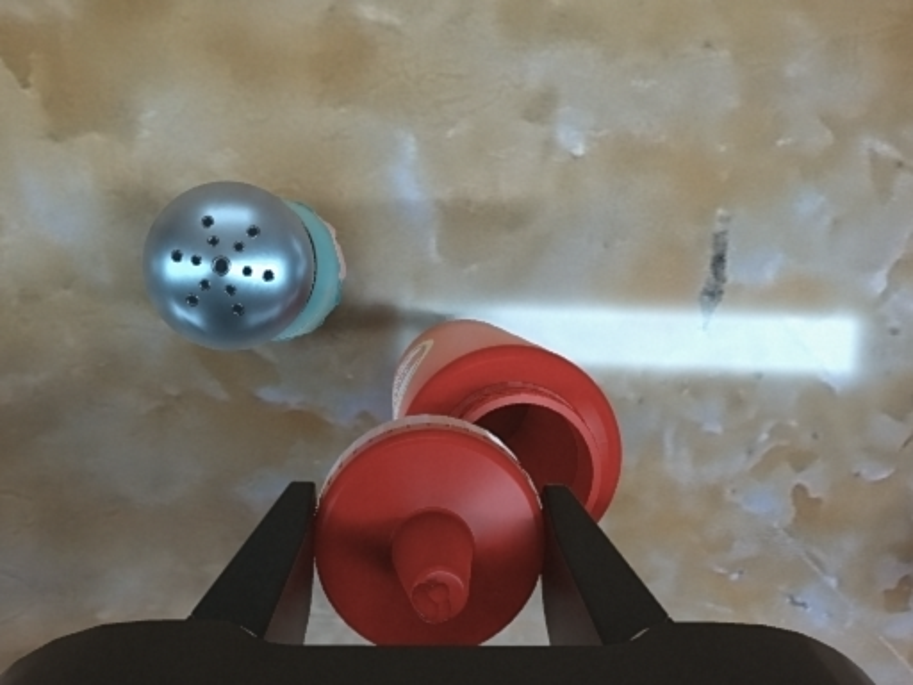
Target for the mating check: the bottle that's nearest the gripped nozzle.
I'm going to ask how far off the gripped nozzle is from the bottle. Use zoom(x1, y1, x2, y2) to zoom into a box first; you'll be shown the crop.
zoom(190, 155, 720, 685)
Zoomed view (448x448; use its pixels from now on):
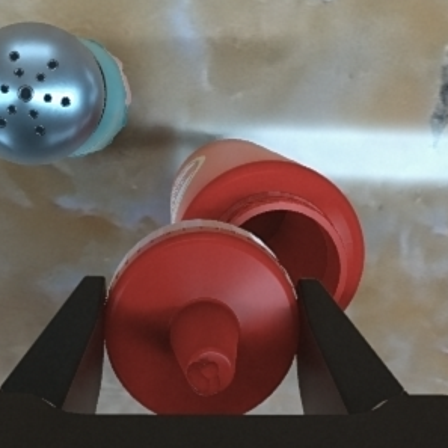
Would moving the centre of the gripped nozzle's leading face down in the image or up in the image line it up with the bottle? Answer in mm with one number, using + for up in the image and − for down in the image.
6.5
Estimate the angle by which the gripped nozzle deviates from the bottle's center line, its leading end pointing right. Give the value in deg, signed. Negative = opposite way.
0
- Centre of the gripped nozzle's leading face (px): (199, 309)
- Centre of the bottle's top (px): (280, 270)
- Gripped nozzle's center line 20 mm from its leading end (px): (204, 339)
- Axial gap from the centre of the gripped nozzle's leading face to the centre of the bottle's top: 7.2 mm
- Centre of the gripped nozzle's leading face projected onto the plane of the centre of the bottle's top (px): (198, 300)
